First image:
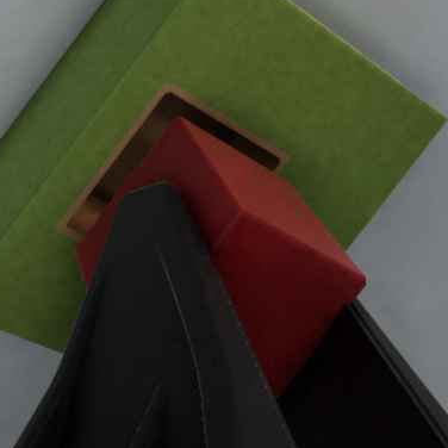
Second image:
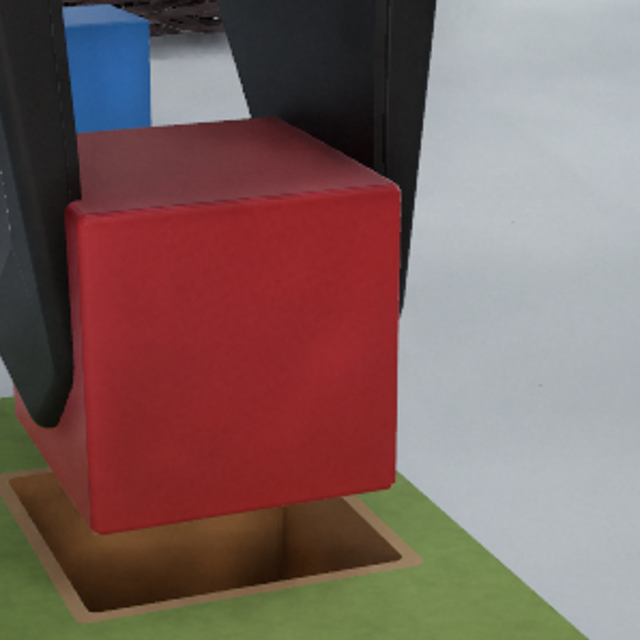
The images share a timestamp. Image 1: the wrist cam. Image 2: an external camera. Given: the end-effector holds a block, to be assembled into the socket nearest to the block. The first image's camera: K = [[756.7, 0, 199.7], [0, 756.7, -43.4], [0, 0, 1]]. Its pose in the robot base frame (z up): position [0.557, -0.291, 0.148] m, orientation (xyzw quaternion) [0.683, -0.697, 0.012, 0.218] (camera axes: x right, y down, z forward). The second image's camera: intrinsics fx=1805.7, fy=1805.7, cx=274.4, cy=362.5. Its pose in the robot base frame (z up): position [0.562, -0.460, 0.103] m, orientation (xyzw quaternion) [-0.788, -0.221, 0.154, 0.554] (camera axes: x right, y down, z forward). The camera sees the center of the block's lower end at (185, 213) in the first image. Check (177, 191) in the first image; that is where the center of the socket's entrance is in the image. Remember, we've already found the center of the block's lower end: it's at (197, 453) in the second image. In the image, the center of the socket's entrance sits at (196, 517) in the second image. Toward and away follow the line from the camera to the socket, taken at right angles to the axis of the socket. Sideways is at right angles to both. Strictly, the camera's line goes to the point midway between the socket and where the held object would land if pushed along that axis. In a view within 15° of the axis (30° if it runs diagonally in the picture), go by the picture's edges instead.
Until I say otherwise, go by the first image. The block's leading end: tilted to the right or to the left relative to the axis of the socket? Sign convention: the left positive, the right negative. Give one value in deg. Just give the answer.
0
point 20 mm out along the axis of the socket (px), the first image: (213, 260)
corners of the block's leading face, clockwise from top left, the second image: (13, 419), (281, 382), (399, 490), (93, 540)

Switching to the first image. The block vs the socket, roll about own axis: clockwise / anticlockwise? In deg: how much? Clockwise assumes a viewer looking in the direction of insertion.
0°

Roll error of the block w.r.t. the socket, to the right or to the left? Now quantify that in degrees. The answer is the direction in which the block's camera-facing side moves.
0°
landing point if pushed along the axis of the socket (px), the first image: (174, 193)
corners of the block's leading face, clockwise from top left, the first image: (176, 112), (288, 180), (193, 304), (72, 248)
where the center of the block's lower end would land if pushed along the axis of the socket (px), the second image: (197, 514)
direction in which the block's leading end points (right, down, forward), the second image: [0.00, 0.94, 0.34]
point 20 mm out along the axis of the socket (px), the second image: (193, 319)
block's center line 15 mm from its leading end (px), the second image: (194, 303)

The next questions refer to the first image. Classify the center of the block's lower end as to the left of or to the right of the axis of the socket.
left

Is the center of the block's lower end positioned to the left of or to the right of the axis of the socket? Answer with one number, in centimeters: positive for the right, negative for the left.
-0.06

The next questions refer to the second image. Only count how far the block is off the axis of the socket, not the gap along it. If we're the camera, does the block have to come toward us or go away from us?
toward us

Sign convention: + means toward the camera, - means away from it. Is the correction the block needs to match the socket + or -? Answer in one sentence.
The correction is +.

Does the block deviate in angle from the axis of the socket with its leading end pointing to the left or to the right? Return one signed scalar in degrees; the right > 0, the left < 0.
0
